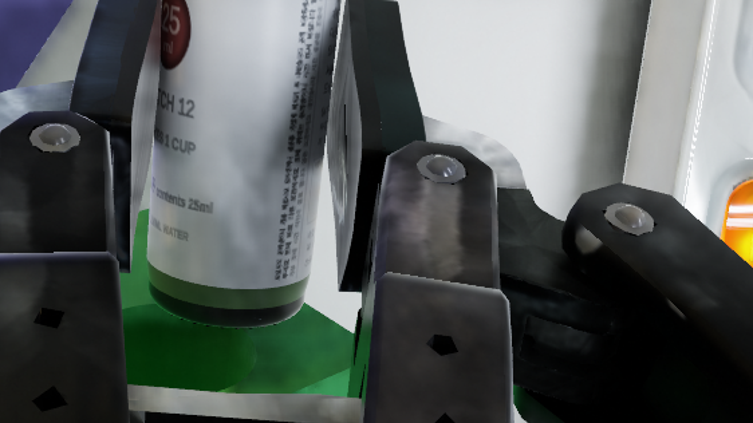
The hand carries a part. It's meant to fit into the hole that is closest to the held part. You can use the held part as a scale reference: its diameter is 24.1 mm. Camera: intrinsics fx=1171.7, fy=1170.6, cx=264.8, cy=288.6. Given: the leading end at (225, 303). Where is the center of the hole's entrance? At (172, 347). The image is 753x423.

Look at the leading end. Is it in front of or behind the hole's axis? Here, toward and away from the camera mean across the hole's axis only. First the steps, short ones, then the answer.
Leading end at (225, 303), hole at (172, 347)
Gap along the axis ≈ 7.8 mm
Pushed straight in, it lands at (220, 347)
Its miss has a component of 4.1 px away from the viewer
Scale that way ≈ 3.56 px/mm
Offset = 4.1 / 3.56 = 1.2 mm
So: behind

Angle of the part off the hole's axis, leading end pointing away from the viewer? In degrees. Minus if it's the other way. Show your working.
Leading end at (225, 303)
30 mm back along its center line: (242, 104)
If it were straight, that would be at (247, 114)
The difference has a component of 12.4 px away from the viewer
At about 2.6 px/mm, that's 12.4 / 2.6 = 4.8 mm
Its back end leans asin(4.8 / 30) = 9° that way, so its leading end points toward the viewer
So: -9

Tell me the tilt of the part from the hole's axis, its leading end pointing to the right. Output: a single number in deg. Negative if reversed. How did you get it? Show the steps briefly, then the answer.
Leading end at (225, 303)
30 mm back along its center line: (242, 104)
If it were straight, that would be at (247, 114)
The difference has a component of 5.5 px to the left
At about 7.27 px/mm, that's 5.5 / 7.27 = 0.8 mm
Its back end leans asin(0.8 / 30) = 2° that way, so its leading end points to the right
So: 2
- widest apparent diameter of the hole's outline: 170 px
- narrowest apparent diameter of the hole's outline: 91 px
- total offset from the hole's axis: 7.3 mm
